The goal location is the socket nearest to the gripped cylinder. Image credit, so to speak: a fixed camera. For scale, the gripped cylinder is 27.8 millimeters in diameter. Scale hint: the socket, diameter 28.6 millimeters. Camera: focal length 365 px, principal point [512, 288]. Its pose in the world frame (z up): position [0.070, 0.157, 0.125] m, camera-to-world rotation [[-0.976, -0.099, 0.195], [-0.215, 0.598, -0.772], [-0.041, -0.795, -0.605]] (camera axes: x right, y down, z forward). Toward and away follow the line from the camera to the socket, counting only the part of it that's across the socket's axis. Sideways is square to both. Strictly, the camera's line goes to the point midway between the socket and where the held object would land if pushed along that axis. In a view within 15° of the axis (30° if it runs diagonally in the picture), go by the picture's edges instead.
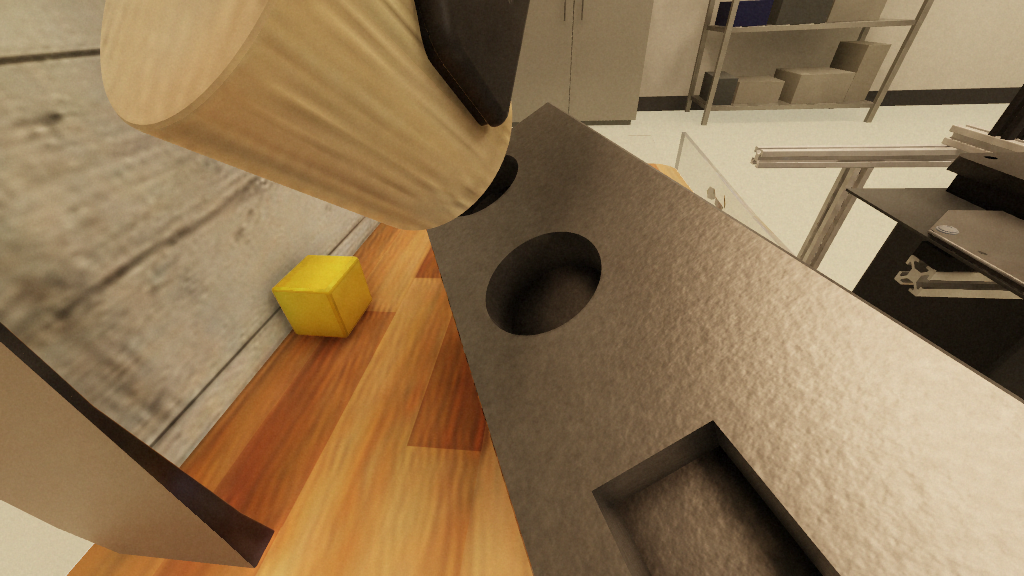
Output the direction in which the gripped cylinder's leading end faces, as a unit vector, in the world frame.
[-0.23, -0.72, -0.66]

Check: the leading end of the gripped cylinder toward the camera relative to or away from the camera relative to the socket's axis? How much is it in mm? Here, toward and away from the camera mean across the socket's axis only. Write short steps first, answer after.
Leading end at [428, 139], socket at [539, 279]
Gap along the axis ≈ 39.8 mm
Pushed straight in, it lands at [539, 289]
Its miss has a component of 7.9 px toward the camera
Scale that way ≈ 3.17 px/mm
Offset = 7.9 / 3.17 = 2.5 mm
=> toward, 2.5 mm

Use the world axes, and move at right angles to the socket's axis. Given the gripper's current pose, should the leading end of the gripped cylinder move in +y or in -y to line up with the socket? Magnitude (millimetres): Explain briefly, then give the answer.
Move right ≈ 1.4 mm, along [-0.74, -0.47, 0.47]
Move away from the camera ≈ 2.5 mm, along [0.56, -0.83, 0.04]
y: 1.4 × -0.47 + 2.5 × -0.83 = -2.7 mm
=> -y, 2.7 mm

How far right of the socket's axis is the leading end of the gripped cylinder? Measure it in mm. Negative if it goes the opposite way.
-1.4

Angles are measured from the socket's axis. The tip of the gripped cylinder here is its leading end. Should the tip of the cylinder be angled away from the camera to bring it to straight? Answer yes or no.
no

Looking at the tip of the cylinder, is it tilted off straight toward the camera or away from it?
Away

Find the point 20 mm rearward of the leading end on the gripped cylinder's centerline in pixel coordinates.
[303, 42]

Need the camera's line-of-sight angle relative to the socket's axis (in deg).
45°

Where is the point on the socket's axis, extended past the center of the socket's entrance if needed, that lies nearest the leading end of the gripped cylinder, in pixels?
[432, 129]
